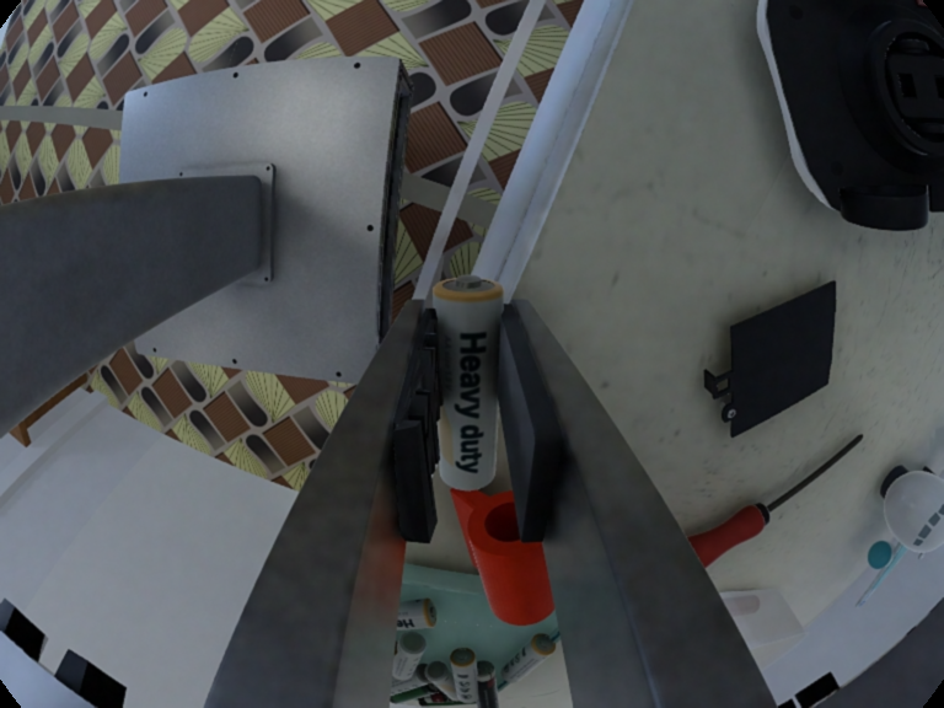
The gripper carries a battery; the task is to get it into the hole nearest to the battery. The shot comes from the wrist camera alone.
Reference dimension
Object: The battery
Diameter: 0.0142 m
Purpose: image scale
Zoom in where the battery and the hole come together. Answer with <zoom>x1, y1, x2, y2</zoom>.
<zoom>290, 230, 650, 590</zoom>
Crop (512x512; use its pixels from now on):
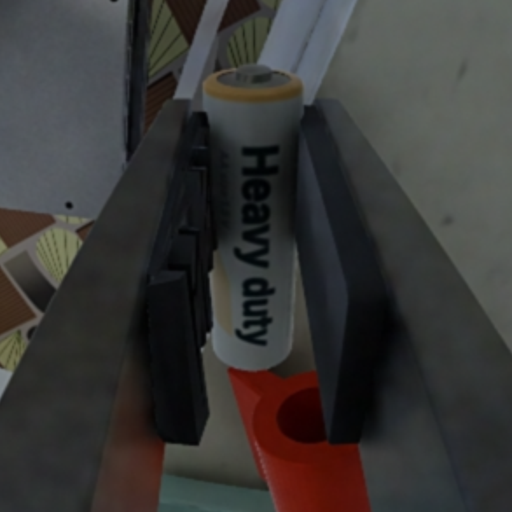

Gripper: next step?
Tilt the battery's tail end 10° left, pivoting on its leading end. Move the battery 8.9 mm right and 0.6 mm away from the camera. Then guide it straight in.

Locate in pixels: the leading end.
(252, 346)

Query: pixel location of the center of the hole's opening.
(314, 414)

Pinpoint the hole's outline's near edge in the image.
(321, 442)

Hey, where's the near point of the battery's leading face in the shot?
(256, 374)

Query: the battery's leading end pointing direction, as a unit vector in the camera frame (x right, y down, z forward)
[-0.01, 0.91, 0.42]

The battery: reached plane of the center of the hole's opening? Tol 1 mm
no

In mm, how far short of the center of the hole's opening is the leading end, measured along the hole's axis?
22.5 mm

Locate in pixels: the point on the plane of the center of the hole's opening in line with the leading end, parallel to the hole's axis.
(272, 425)

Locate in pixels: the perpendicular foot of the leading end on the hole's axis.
(299, 334)
